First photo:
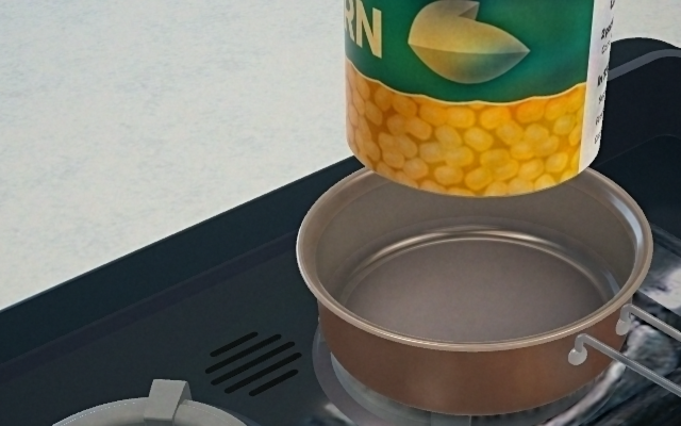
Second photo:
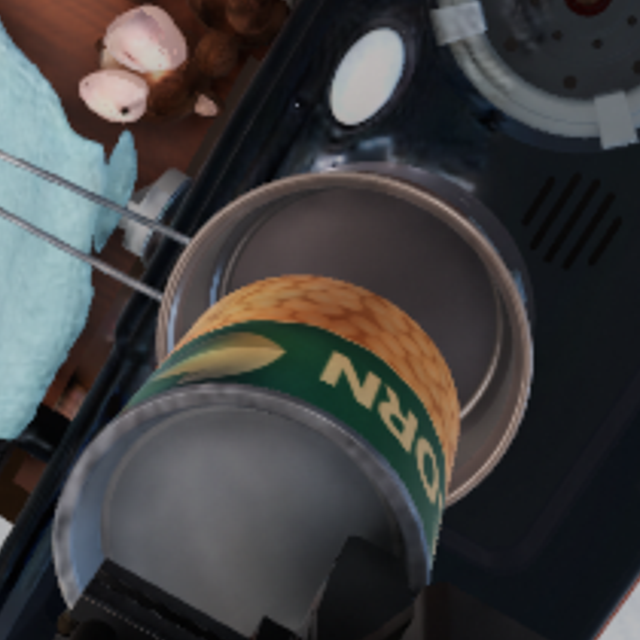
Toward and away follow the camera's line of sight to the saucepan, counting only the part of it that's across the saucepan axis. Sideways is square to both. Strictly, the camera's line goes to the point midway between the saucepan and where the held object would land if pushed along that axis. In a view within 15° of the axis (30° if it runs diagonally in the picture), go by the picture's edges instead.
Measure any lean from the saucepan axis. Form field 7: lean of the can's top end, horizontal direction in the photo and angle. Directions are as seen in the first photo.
Right, 3°

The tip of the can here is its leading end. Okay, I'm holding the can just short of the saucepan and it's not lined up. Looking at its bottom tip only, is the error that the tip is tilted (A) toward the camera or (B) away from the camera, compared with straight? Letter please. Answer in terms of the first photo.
A
